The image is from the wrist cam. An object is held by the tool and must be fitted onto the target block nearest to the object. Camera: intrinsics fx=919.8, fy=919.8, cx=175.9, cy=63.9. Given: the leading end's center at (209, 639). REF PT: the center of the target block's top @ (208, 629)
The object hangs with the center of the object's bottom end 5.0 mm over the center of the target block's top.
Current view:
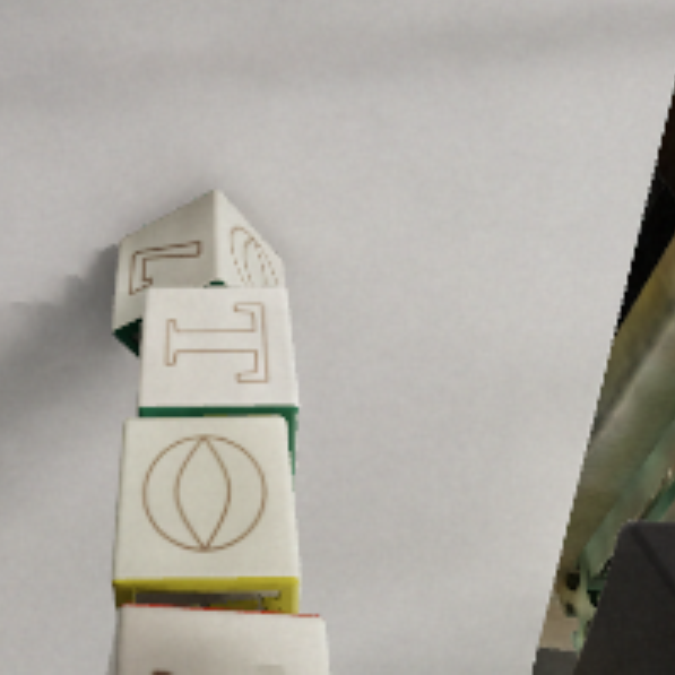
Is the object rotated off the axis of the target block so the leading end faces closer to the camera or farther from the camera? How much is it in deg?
closer, 9.3 degrees

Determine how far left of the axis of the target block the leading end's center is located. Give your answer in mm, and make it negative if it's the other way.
-0.2

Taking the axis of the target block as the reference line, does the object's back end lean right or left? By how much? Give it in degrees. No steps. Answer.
left, 0.5 degrees

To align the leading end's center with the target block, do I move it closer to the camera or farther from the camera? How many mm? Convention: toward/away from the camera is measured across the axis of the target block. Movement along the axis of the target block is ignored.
farther, 7.4 mm

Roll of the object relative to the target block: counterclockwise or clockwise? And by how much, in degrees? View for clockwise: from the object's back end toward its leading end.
clockwise, 9.3 degrees

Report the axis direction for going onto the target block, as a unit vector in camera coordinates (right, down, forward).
[0.01, -0.54, 0.84]

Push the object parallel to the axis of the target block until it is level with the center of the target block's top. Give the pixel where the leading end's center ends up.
(209, 606)
